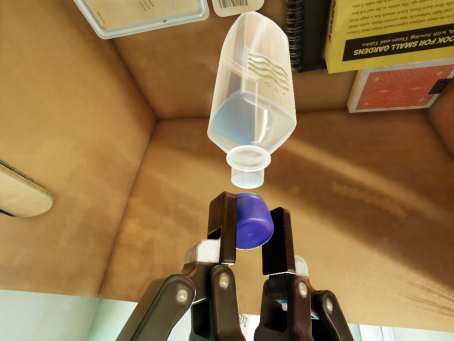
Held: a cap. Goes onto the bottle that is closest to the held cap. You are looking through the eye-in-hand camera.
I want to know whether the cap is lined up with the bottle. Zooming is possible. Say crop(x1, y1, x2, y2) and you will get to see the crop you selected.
crop(160, 150, 280, 270)
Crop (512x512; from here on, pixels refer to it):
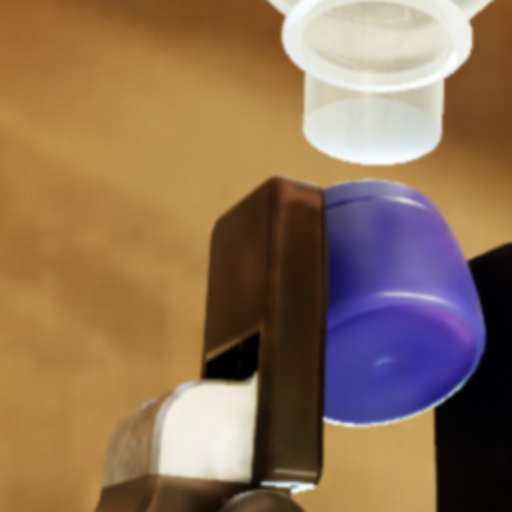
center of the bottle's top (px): (371, 133)
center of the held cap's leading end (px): (351, 250)
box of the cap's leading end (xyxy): [255, 176, 445, 315]
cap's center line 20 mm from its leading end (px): (382, 355)
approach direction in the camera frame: [0.09, -0.85, 0.52]
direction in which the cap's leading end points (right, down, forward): [-0.16, -0.58, 0.80]
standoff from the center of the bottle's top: 21 mm
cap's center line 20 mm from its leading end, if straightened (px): (344, 381)
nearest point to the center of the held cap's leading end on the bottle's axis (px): (366, 251)
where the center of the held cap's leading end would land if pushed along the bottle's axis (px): (357, 133)
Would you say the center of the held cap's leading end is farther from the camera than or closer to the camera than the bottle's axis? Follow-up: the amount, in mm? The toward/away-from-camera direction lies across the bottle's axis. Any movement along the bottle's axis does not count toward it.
0 mm
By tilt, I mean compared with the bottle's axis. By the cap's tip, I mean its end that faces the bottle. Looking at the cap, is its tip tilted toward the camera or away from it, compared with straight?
away
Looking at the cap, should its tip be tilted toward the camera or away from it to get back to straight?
toward
